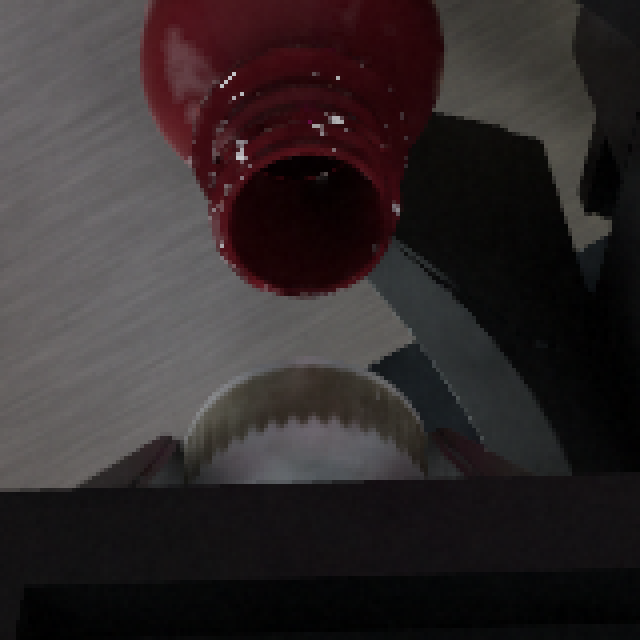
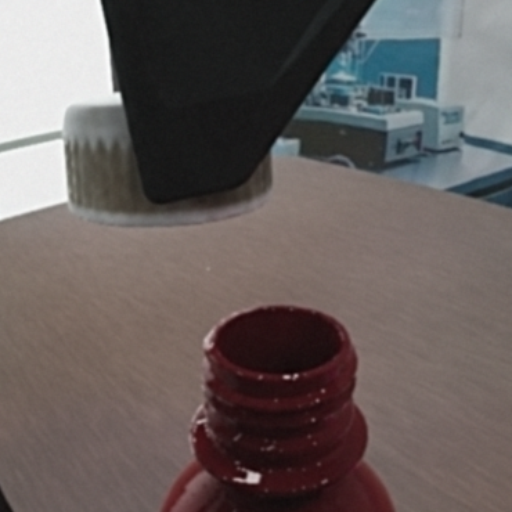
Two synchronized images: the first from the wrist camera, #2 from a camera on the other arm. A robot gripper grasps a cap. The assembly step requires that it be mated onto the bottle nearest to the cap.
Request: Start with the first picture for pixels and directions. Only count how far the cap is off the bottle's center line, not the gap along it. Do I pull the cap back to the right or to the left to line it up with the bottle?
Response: right
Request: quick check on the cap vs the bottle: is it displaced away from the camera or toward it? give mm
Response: away from the camera, 15.9 mm
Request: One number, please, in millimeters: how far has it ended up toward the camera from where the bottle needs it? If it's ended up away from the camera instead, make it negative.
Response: -15.9 mm
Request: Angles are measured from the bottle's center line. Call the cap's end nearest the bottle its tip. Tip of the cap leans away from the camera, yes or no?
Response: Yes
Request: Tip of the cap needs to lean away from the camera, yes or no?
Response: No
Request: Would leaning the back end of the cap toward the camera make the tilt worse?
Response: Yes
